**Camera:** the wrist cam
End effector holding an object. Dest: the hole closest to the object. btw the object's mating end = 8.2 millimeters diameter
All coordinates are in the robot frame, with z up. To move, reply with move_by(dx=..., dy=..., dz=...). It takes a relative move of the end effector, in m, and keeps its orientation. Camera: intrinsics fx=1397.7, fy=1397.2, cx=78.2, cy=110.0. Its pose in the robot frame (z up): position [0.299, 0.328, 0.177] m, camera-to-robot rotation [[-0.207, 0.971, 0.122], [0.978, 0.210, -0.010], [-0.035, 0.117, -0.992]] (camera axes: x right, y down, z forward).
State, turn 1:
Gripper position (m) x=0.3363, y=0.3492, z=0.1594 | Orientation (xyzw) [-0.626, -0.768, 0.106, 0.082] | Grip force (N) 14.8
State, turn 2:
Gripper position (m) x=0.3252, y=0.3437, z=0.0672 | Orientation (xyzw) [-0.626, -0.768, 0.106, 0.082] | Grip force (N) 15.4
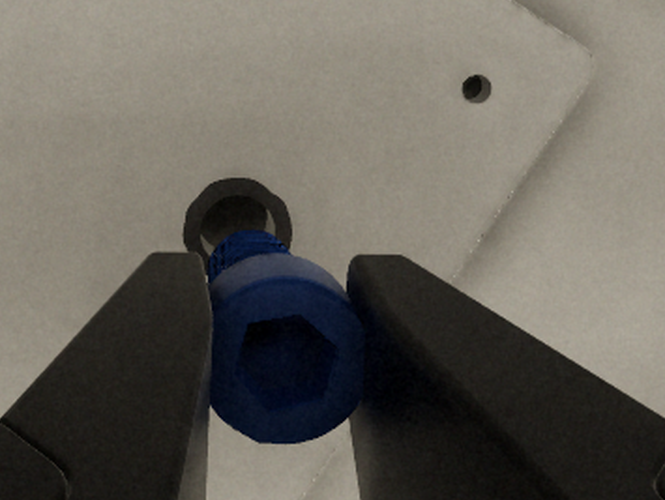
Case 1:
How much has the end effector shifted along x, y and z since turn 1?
x=-0.0111, y=-0.0055, z=-0.0922
